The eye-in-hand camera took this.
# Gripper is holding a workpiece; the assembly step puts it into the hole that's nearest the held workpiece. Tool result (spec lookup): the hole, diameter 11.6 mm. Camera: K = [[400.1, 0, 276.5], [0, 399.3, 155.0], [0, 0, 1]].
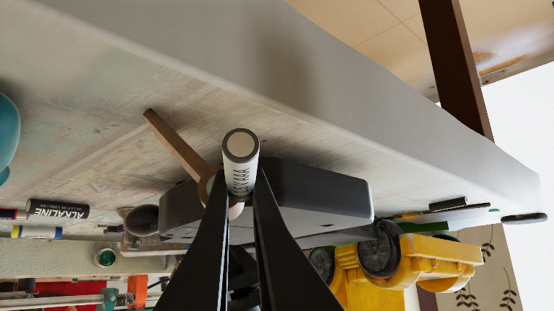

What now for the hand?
Swing the workpiece's rear end 2.7 degrees down in the image, pivoting on its leading end. Move the workpiece 10 mm left and 10 mm up in the image. Then slide it straight in.
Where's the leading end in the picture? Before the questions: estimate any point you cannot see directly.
(240, 190)
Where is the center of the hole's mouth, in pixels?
(220, 187)
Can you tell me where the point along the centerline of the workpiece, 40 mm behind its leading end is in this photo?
(240, 149)
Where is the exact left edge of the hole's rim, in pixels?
(208, 187)
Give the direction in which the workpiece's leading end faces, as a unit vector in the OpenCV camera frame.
[-0.09, 0.37, 0.93]
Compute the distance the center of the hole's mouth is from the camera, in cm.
18.6 cm
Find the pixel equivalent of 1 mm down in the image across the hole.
2.1
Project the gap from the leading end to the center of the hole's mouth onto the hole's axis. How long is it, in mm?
Hard to tell from nearly end-on: probably 19 to 38 mm. A look from the side would help.
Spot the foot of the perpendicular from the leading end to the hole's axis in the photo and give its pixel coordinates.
(215, 165)
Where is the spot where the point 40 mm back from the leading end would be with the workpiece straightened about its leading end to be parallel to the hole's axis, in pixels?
(238, 156)
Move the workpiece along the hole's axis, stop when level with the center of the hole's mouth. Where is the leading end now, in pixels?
(241, 208)
